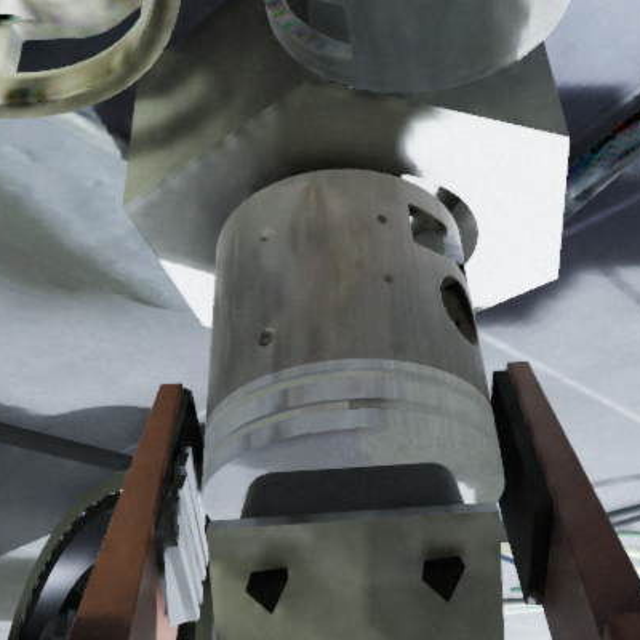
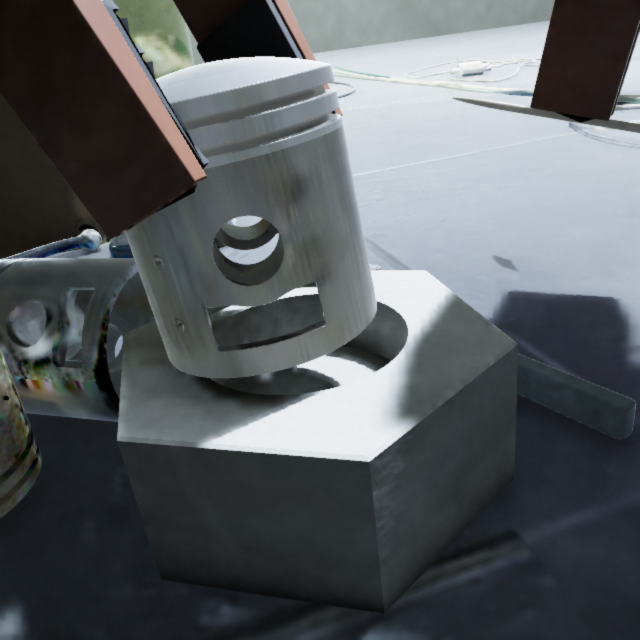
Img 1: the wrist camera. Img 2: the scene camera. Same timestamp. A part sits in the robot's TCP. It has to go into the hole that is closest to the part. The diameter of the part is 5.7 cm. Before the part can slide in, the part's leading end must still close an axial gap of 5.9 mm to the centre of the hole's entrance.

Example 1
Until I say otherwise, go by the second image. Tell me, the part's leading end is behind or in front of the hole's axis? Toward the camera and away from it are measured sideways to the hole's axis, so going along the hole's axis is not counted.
In front

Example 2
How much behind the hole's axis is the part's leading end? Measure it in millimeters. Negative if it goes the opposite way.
-1.6

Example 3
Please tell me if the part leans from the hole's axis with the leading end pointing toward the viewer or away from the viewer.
Toward

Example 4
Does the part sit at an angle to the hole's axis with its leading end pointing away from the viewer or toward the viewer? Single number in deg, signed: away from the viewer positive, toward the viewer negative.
-3

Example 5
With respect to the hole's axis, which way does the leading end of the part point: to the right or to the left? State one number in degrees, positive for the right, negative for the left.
+5

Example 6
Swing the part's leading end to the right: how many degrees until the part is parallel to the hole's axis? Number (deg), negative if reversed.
-5

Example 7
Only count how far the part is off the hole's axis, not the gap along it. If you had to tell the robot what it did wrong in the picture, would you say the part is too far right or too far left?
I'd say it's too far left.
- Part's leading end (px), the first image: (338,256)
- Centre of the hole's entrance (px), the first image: (359,247)
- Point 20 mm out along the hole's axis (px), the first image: (364,318)
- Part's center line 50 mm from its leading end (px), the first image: (350,451)
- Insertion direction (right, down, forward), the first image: [-0.05, -0.84, 0.54]
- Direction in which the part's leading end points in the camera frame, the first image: [-0.05, -0.78, 0.63]
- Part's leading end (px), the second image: (272,324)
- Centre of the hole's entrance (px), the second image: (302,336)
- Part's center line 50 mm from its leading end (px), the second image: (222,135)
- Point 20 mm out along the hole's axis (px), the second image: (292,269)
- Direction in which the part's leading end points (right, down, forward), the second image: [0.21, 0.90, 0.38]
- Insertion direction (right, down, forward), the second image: [0.11, 0.89, 0.43]
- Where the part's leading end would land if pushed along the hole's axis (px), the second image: (275,343)
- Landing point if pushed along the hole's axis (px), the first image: (337,235)
